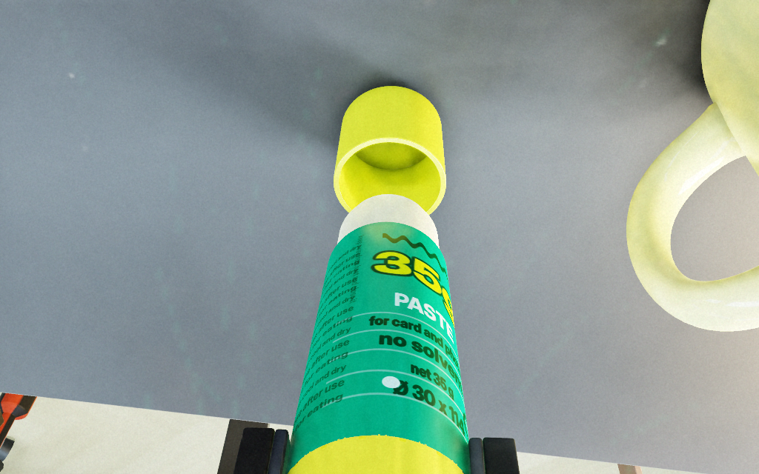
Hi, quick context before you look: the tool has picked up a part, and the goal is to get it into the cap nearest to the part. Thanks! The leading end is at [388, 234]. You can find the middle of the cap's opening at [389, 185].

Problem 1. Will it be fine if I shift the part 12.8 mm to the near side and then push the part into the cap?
No. Tilt the part's tail end 15.3 degrees to the far side, pivoting on its leading end. Then make that move, and guide it straight in.

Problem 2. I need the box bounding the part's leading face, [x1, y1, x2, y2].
[344, 193, 433, 272]

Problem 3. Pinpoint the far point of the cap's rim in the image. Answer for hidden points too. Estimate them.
[388, 223]

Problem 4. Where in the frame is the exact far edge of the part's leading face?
[387, 272]

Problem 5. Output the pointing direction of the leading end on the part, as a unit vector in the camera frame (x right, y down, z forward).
[0.03, -0.44, 0.90]

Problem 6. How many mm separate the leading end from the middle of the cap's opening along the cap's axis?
5.7 mm

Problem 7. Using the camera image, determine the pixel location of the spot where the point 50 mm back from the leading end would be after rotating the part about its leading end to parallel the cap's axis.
[384, 383]

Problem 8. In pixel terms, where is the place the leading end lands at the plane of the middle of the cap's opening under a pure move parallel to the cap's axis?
[388, 221]
